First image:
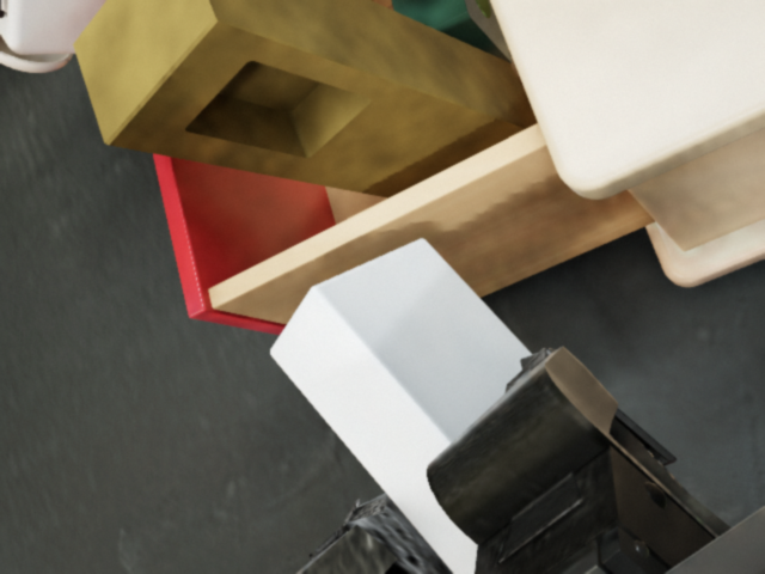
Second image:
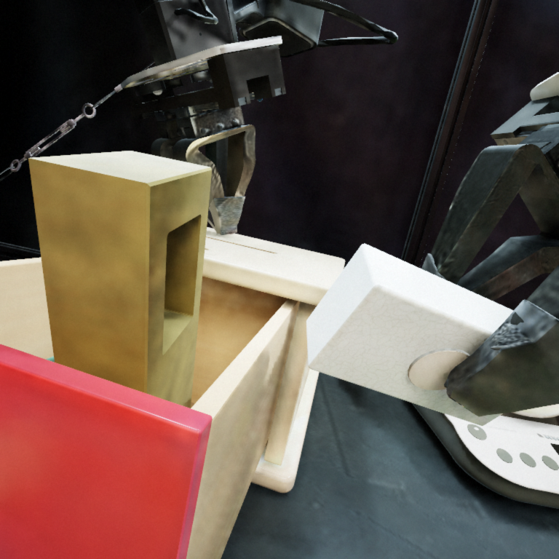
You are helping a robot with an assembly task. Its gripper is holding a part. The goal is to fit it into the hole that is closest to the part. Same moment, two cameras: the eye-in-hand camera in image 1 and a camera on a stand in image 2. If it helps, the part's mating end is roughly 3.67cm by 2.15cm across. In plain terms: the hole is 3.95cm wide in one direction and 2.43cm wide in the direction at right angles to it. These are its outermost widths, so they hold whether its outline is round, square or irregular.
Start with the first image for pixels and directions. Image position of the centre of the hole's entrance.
(282, 114)
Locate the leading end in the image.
(347, 291)
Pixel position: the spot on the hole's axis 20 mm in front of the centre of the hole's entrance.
(312, 186)
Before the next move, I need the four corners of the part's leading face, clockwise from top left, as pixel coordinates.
(310, 285), (424, 235), (378, 297), (265, 353)
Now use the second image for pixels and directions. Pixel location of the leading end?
(334, 306)
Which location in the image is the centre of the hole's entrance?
(182, 283)
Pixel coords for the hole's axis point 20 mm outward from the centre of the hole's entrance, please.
(244, 297)
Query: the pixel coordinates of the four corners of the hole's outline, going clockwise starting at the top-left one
(167, 233), (201, 213), (193, 317), (162, 356)
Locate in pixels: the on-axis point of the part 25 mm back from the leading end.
(402, 332)
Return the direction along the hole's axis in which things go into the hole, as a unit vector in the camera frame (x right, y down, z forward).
[-0.97, -0.22, 0.07]
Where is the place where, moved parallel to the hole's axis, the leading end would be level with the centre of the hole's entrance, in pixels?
(184, 271)
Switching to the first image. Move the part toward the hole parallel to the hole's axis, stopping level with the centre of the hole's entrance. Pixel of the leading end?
(273, 108)
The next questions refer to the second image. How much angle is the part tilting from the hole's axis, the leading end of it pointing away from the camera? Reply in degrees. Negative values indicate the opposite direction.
-18
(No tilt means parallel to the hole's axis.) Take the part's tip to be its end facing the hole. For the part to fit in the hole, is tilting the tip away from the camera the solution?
Yes
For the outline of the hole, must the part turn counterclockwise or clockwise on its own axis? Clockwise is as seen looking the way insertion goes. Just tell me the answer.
Clockwise
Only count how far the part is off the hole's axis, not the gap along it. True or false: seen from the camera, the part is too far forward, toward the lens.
True
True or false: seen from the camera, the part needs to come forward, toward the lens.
False
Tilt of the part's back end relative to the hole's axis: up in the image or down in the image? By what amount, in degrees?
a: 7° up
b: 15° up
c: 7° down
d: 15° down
c
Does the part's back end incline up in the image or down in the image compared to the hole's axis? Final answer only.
Down
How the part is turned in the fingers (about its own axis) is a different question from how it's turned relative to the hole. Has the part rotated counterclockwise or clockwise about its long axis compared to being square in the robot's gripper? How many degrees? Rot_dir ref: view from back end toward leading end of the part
18° counterclockwise
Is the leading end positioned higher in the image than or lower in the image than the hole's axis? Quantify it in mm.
3.6 mm higher
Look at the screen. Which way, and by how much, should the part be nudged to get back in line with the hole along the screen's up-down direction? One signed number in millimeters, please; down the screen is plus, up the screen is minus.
+3.6 mm
